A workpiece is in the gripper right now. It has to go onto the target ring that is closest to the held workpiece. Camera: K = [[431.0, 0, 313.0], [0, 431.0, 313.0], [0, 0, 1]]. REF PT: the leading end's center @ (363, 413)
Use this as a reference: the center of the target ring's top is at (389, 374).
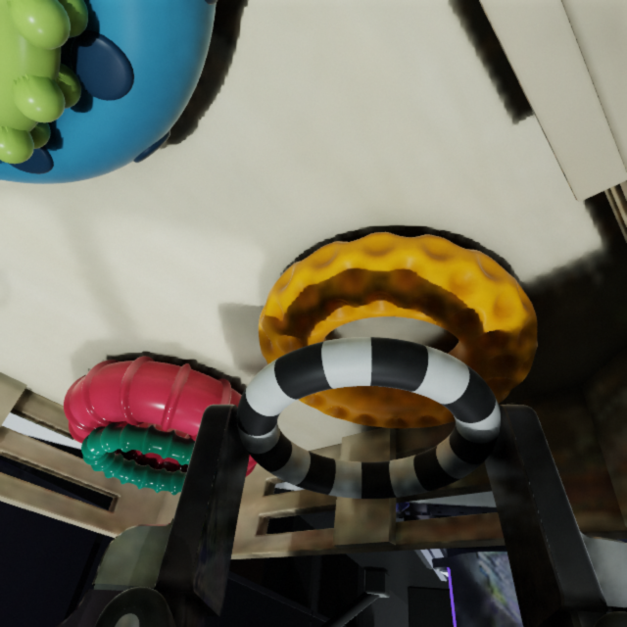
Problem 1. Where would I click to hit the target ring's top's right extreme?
(519, 382)

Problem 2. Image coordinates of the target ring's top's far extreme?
(385, 430)

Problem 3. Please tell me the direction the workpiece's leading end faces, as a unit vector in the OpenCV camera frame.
[0.06, -0.69, 0.72]

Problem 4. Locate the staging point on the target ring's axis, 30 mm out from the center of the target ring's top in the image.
(388, 467)

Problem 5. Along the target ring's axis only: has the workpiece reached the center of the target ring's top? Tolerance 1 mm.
no

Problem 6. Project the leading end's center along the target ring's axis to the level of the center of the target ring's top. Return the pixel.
(368, 332)

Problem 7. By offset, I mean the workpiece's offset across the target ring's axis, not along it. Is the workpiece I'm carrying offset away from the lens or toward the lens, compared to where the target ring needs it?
It's offset toward the lens.

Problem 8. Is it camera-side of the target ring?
Yes.

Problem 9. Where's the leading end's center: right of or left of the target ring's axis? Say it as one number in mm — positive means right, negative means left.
-6.8

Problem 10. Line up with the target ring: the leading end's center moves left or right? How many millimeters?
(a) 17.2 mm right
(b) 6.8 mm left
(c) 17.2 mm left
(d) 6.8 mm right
d

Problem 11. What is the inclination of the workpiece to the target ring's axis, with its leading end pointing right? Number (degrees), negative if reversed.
-5

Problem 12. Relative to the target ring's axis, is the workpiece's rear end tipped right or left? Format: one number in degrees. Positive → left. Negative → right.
-5

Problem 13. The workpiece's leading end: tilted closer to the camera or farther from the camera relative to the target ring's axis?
farther

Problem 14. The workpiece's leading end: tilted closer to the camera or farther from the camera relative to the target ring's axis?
farther
